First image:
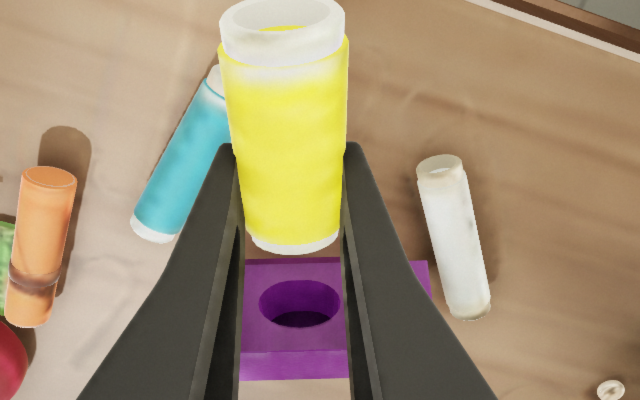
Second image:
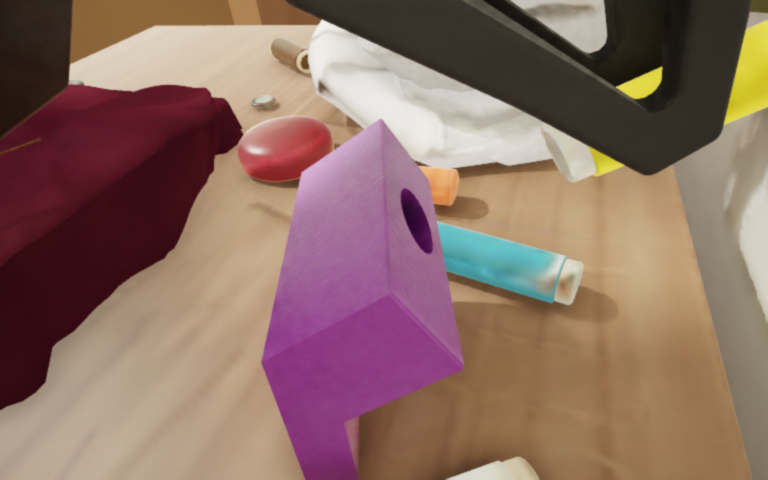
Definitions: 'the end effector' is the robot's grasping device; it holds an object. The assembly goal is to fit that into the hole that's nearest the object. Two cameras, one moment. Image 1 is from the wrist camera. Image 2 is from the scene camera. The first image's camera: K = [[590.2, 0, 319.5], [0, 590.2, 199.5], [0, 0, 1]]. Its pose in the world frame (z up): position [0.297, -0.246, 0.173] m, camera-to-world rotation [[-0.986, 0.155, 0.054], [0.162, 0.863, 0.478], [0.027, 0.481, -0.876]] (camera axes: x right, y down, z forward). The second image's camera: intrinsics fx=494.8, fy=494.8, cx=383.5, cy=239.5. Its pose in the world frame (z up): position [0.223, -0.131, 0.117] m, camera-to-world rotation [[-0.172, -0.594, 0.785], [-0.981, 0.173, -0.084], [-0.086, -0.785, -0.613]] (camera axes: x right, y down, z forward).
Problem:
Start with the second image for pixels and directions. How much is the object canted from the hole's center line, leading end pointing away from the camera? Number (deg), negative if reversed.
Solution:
-5
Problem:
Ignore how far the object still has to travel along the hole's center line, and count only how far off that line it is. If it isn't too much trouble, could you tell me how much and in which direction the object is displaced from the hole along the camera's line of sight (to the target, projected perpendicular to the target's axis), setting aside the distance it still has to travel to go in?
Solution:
1.6 mm away from the camera
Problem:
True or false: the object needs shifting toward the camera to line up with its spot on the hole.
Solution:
True
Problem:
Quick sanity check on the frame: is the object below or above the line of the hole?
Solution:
Below
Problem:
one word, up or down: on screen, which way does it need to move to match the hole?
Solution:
up
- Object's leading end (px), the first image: (295, 235)
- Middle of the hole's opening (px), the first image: (299, 303)
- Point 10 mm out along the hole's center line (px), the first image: (298, 289)
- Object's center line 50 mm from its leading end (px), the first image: (279, 44)
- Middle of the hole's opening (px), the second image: (416, 219)
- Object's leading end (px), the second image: (553, 153)
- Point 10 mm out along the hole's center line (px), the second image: (453, 197)
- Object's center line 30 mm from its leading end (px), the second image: (701, 89)
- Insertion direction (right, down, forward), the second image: [-0.81, 0.47, 0.34]
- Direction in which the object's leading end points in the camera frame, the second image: [-0.89, 0.38, 0.25]
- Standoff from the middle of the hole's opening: 32.9 mm
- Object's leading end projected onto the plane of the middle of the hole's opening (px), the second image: (423, 228)
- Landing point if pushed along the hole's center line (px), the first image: (299, 292)
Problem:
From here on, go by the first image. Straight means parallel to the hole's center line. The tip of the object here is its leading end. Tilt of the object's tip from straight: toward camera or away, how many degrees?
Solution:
Toward, 9°
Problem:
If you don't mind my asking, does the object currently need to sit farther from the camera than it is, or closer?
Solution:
closer
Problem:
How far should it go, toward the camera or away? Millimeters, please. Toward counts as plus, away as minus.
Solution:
+3.1 mm
